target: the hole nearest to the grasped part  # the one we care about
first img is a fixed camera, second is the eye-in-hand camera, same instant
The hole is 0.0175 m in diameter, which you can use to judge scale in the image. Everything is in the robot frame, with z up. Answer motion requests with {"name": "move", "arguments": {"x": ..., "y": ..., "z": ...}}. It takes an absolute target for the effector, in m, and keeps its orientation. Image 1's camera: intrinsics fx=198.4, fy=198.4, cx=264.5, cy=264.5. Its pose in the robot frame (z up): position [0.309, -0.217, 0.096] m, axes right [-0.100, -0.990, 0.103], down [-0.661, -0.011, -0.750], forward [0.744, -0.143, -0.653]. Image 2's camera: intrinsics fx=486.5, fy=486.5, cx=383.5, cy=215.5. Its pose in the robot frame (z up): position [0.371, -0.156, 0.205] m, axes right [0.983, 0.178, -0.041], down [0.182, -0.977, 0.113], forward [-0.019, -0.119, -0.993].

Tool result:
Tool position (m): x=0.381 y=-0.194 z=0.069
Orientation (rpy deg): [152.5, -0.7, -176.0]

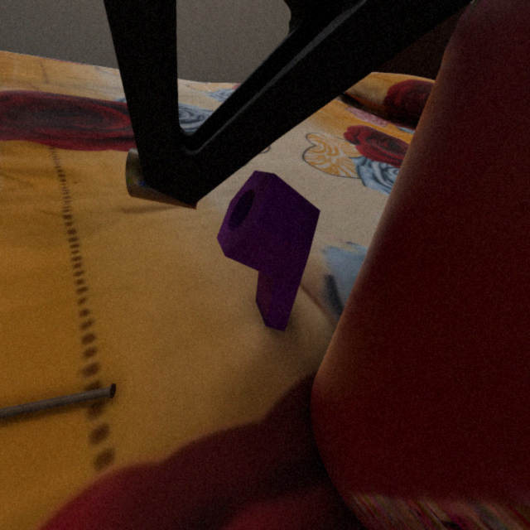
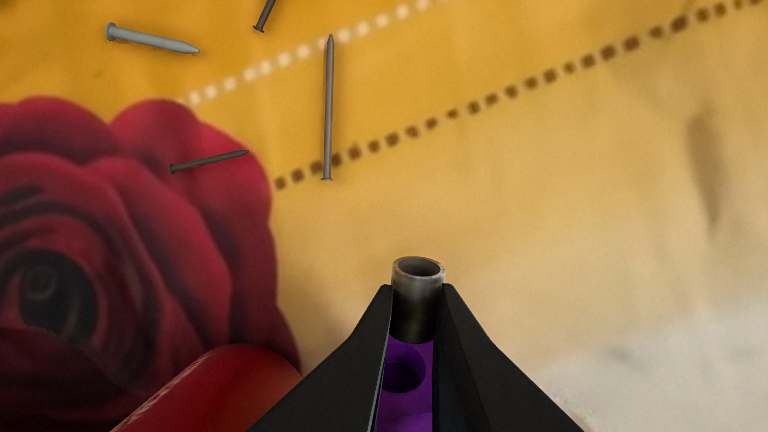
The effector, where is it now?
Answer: x=0.381 y=-0.194 z=0.069

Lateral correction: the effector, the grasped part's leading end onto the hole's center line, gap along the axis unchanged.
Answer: {"name": "move", "arguments": {"x": 0.378, "y": -0.195, "z": 0.071}}

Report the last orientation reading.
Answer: [152.5, -0.7, -176.0]

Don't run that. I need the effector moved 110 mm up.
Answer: {"name": "move", "arguments": {"x": 0.381, "y": -0.194, "z": 0.179}}
